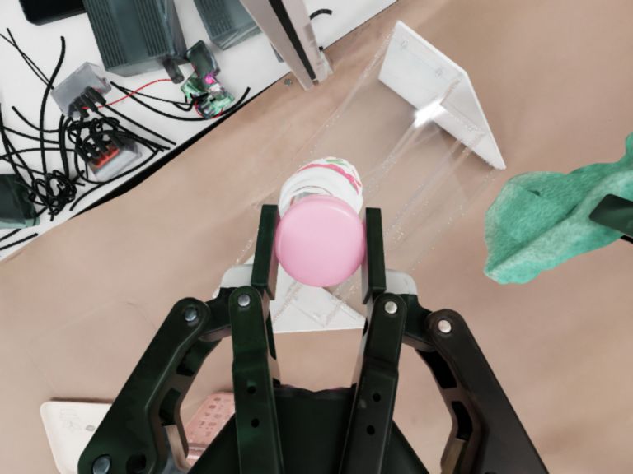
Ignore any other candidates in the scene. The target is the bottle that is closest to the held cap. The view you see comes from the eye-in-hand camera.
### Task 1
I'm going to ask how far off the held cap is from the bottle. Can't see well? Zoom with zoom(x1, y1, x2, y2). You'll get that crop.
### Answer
zoom(250, 150, 420, 320)
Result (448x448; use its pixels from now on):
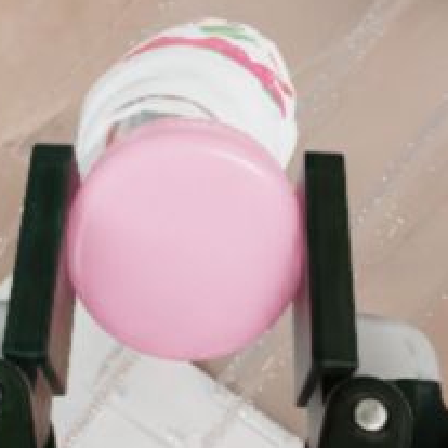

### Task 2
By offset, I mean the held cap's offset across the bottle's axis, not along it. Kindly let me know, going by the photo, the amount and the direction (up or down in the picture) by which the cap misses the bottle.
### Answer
Down, 2.5 mm

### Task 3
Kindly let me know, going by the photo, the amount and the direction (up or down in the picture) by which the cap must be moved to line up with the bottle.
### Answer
Up, 2.5 mm

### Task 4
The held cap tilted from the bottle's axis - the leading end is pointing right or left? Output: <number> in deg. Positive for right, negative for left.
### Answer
-4

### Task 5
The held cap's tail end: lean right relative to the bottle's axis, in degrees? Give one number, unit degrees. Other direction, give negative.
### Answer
4
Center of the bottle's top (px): (154, 185)
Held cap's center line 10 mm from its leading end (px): (185, 242)
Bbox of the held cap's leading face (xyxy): [75, 116, 297, 331]
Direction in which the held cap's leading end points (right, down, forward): [0.03, -0.26, 0.97]

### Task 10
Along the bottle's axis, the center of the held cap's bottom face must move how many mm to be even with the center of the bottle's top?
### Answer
Hard to tell from nearly end-on: probably 11 to 30 mm. A look from the side would settle it.
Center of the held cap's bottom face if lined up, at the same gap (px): (136, 212)
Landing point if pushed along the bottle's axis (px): (198, 198)
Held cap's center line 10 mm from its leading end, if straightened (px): (180, 241)
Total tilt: 4°
